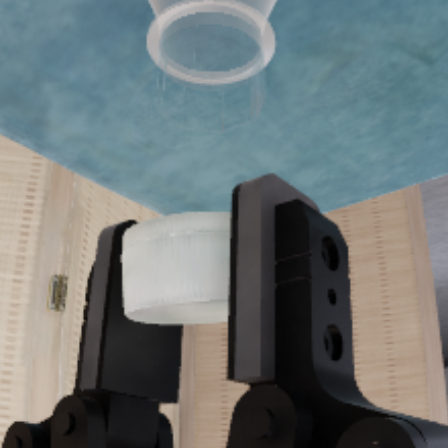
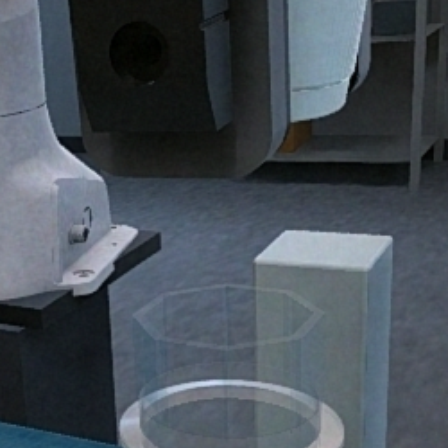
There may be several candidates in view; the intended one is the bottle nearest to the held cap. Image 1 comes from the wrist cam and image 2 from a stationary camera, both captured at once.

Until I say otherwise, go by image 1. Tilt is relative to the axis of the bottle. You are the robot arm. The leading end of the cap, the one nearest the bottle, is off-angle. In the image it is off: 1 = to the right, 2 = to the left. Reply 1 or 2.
2
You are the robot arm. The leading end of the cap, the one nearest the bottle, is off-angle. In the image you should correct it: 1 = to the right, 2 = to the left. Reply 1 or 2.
1
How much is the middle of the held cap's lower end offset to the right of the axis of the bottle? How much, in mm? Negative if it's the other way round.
-1.6
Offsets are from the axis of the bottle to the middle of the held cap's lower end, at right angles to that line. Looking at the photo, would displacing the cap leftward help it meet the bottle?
No
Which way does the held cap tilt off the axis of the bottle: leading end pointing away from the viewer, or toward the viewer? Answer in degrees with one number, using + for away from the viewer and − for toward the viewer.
-7
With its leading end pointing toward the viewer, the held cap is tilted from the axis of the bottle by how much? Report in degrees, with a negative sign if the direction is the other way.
7
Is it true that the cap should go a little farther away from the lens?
No
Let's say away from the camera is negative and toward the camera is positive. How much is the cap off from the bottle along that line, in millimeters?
-1.8 mm
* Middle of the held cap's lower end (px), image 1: (198, 234)
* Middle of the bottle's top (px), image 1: (209, 103)
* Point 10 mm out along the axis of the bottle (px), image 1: (208, 141)
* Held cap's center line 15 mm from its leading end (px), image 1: (202, 306)
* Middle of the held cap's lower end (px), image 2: (217, 92)
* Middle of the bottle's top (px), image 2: (226, 314)
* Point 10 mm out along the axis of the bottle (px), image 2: (224, 245)
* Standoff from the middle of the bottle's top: 31.1 mm
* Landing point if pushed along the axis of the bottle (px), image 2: (222, 320)
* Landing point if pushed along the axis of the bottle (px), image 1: (202, 108)
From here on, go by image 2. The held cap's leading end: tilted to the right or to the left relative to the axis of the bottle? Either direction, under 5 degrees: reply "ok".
Left
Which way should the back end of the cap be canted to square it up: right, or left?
It should be canted left.
